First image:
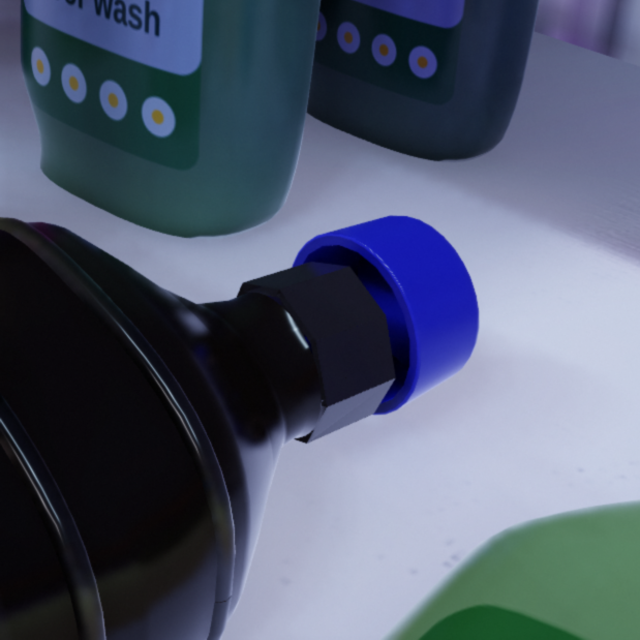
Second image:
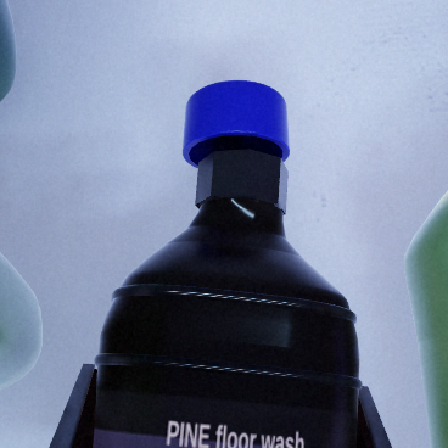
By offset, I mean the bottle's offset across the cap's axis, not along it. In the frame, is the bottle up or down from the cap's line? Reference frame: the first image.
It's down from the line in the frame.
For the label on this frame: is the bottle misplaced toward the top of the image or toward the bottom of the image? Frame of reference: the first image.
Bottom
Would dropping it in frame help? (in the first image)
No
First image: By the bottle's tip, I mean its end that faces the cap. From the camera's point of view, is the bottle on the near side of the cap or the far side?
The near side.
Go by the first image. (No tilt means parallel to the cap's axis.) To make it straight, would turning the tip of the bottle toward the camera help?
No
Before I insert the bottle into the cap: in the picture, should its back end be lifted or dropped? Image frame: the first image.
Dropped
